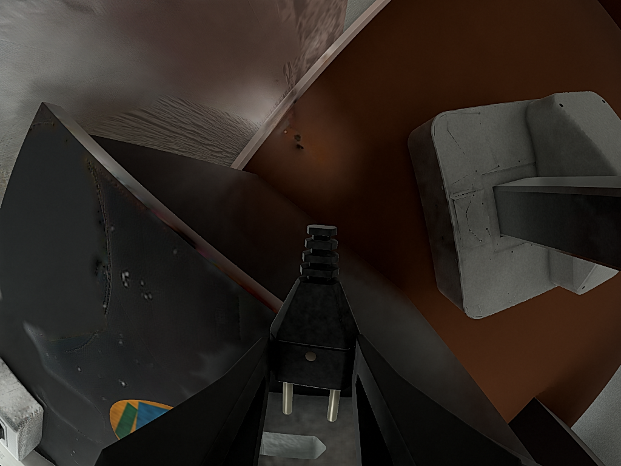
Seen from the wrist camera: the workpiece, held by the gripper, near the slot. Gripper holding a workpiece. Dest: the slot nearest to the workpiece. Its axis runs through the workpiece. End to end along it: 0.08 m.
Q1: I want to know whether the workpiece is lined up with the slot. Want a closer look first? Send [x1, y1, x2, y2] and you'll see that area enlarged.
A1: [100, 86, 480, 466]
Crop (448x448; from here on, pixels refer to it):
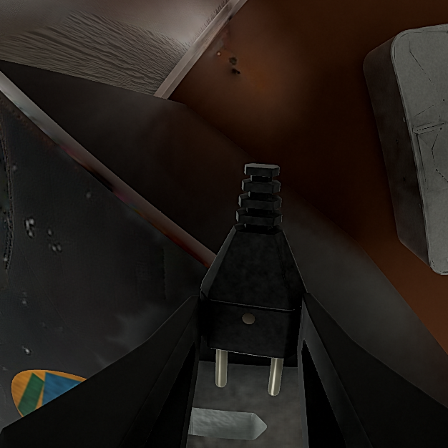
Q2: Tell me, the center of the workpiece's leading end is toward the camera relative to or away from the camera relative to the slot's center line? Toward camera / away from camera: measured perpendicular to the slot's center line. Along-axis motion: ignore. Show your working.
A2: Leading end at (246, 390), slot at (220, 423)
Gap along the axis ≈ 17.2 mm
Pushed straight in, it lands at (243, 421)
Its miss has a component of 3.6 px away from the camera
Scale that way ≈ 1.79 px/mm
Offset = 3.6 / 1.79 = 2.0 mm
Final answer: away
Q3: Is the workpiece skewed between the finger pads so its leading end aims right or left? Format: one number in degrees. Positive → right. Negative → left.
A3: -1
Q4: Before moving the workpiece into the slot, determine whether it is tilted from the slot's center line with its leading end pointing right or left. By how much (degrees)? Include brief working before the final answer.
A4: Leading end at (246, 390)
50 mm back along its center line: (255, 265)
If it were straight, that would be at (258, 265)
The difference has a component of 2.3 px left
At about 3.33 px/mm, that's 2.3 / 3.33 = 0.7 mm
Its back end leans asin(0.7 / 50) = 1° that way, so its leading end points right
Final answer: right, 1°
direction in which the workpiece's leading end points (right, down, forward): [-0.06, 0.99, 0.13]
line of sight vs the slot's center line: 43°
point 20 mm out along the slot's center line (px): (222, 386)
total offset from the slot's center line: 8.9 mm
